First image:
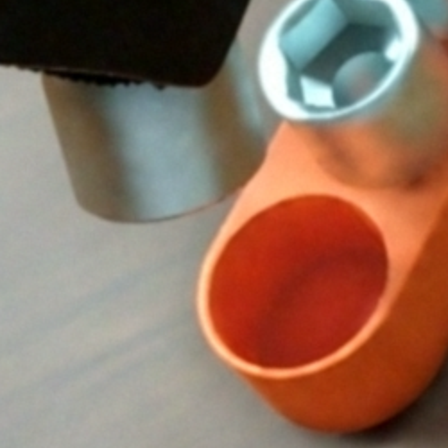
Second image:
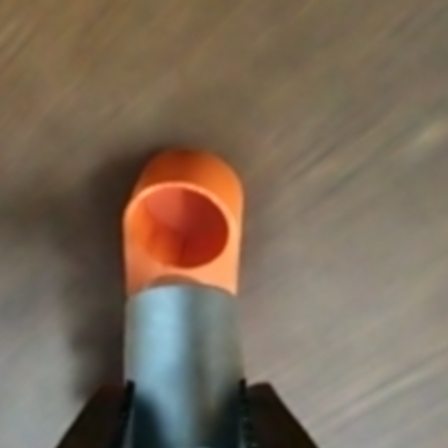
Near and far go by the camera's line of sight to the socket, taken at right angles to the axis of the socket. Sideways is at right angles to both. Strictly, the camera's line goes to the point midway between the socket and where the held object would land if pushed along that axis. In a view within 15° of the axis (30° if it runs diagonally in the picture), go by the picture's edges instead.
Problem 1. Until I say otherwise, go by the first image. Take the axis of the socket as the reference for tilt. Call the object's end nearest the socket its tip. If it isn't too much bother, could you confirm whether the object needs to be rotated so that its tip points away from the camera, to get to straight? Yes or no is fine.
Yes
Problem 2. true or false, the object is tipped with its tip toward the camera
true
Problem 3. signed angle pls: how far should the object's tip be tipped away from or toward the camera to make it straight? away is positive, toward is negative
+23°
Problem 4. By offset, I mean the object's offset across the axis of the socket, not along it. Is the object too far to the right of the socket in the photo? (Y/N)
N
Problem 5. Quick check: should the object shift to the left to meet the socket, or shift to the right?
It should shift to the right.
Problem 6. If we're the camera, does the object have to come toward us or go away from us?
toward us
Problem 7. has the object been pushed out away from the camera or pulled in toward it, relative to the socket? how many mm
pushed out away from the camera, 3 mm
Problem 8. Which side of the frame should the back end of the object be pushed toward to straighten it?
Left
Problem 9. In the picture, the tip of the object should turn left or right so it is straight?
right
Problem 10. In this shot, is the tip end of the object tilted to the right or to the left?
It's tilted to the left.
